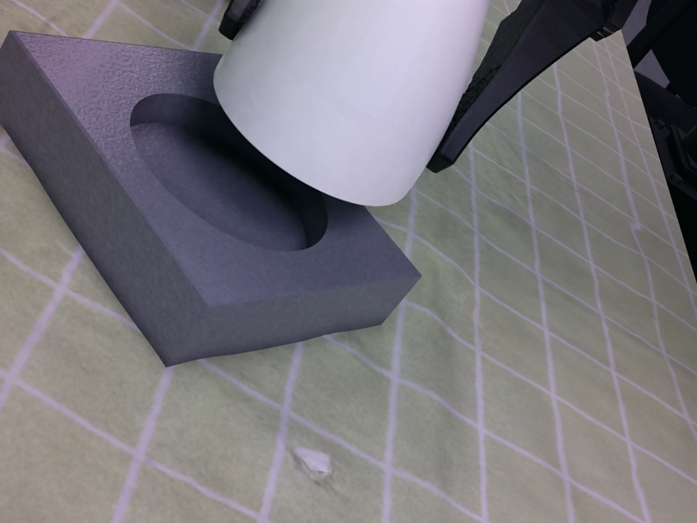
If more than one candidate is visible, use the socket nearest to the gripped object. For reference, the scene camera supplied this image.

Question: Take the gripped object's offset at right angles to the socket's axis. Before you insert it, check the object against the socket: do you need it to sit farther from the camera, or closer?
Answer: Closer
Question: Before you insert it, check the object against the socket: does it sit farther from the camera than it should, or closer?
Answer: Farther
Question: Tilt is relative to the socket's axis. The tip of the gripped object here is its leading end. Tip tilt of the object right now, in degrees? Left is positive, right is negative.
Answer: -2°
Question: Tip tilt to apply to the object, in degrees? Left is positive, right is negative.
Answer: +2°
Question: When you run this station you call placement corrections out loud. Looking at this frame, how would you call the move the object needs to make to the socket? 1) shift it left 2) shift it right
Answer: 1
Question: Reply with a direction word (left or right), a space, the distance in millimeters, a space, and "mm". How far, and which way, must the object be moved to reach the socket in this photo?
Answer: left 15.0 mm
